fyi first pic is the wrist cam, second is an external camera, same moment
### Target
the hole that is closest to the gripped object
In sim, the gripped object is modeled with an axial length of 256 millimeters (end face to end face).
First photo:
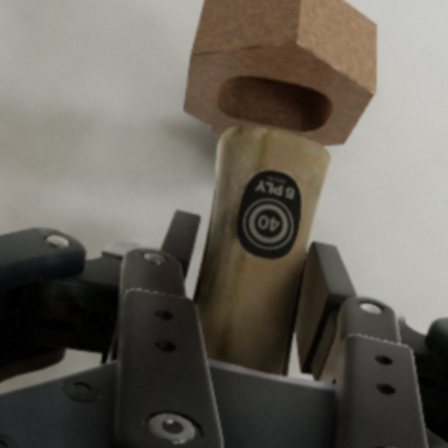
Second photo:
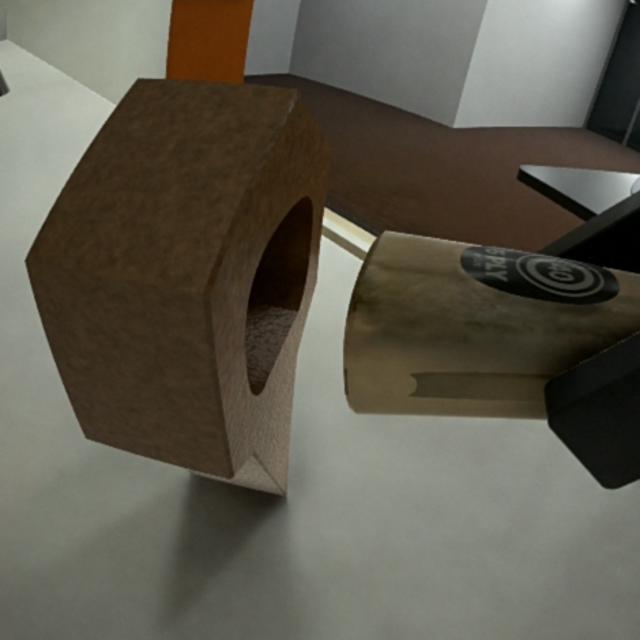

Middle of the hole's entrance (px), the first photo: (274, 104)
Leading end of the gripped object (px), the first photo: (274, 151)
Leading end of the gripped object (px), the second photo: (362, 313)
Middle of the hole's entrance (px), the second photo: (283, 286)
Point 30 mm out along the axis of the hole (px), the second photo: (462, 320)
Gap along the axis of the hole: 13.5 mm
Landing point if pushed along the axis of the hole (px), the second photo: (287, 299)
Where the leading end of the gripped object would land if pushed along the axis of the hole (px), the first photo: (280, 113)
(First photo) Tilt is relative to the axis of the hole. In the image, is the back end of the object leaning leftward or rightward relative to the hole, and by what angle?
Leftward, 2°
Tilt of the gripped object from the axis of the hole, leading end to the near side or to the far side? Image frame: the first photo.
Far side
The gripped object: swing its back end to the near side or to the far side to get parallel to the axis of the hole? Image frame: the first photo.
Far side
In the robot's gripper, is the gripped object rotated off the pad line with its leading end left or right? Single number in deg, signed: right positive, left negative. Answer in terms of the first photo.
1
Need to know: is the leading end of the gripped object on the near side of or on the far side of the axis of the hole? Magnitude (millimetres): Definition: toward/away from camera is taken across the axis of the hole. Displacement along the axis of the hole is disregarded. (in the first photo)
Far side, 4.8 mm
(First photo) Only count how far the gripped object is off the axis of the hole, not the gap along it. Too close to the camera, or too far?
Too far.
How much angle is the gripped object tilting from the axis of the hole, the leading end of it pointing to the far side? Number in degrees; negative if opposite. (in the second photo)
7
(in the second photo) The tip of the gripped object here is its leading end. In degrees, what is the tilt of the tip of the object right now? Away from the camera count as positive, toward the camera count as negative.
+7°
